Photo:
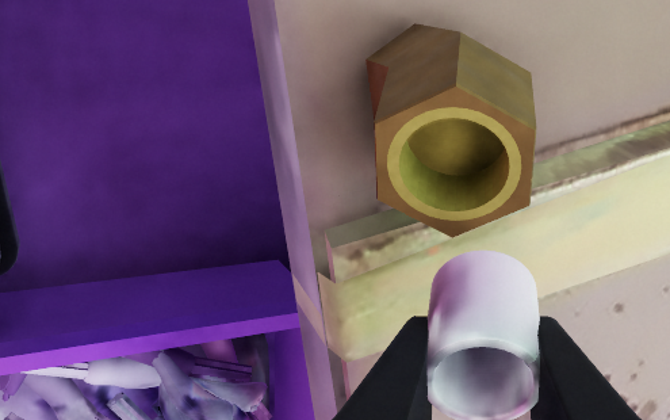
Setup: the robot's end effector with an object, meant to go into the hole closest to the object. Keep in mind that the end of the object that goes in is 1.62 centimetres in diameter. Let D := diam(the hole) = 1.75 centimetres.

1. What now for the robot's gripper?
Shift the object 5.4 mm left and 13.0 mm towards the camera. Then push it straight in.

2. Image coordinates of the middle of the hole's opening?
(454, 166)

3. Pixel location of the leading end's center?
(483, 289)

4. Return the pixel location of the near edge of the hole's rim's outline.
(455, 117)

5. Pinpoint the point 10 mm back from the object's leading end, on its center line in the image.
(483, 340)

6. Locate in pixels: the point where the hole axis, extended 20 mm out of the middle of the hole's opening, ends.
(447, 247)

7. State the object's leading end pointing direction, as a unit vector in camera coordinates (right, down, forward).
[0.03, -0.49, 0.87]

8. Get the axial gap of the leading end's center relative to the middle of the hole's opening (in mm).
13.6

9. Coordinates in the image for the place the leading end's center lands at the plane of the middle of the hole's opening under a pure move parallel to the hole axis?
(484, 233)

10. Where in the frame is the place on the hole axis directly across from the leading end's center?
(449, 218)
